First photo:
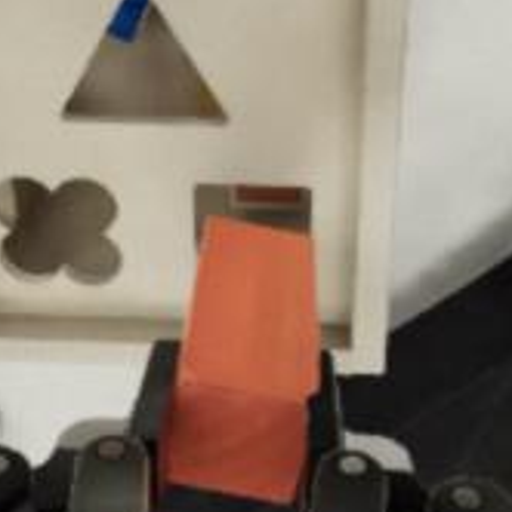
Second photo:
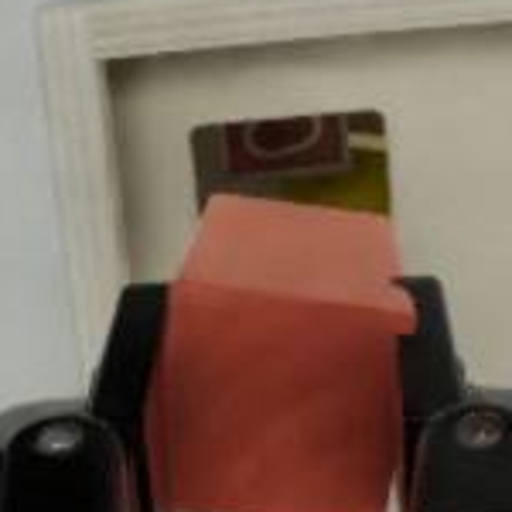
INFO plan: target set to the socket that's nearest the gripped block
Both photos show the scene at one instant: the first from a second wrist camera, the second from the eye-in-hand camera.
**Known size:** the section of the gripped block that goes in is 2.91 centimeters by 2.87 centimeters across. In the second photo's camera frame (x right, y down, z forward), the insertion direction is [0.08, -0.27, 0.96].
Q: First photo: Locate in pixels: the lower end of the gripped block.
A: x=251, y=268
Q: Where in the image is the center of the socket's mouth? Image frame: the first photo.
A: x=252, y=235
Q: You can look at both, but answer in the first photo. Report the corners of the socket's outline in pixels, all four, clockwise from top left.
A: x=192, y=183, x=312, y=186, x=310, y=285, x=197, y=281
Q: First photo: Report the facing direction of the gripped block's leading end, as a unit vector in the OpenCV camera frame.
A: [0.05, -0.41, 0.91]
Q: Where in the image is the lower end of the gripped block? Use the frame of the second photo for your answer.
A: x=290, y=291
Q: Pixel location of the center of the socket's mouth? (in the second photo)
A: x=294, y=214
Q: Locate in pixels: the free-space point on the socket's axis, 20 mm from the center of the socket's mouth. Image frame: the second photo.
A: x=295, y=236
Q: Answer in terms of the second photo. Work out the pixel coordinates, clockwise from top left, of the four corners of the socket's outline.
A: x=187, y=126, x=384, y=108, x=399, y=301, x=208, y=317
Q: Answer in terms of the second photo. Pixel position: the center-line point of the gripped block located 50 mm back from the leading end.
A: x=280, y=387
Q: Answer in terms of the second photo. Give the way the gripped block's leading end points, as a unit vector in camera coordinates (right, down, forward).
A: [0.10, -0.27, 0.96]
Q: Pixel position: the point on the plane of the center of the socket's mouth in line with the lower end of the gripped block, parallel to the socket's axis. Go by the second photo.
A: x=290, y=256
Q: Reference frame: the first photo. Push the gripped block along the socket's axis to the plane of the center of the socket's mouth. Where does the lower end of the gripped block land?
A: x=257, y=214
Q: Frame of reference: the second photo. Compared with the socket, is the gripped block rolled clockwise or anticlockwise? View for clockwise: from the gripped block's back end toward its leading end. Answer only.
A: clockwise
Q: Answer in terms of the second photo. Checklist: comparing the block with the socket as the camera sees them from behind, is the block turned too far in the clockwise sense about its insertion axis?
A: Yes
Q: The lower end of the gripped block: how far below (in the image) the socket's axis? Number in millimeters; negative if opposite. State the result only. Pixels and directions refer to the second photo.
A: 7.6
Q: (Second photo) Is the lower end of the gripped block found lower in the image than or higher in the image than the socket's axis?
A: lower
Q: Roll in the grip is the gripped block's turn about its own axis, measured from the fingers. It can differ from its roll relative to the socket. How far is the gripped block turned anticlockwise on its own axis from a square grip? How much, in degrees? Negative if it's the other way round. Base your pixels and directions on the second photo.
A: -10
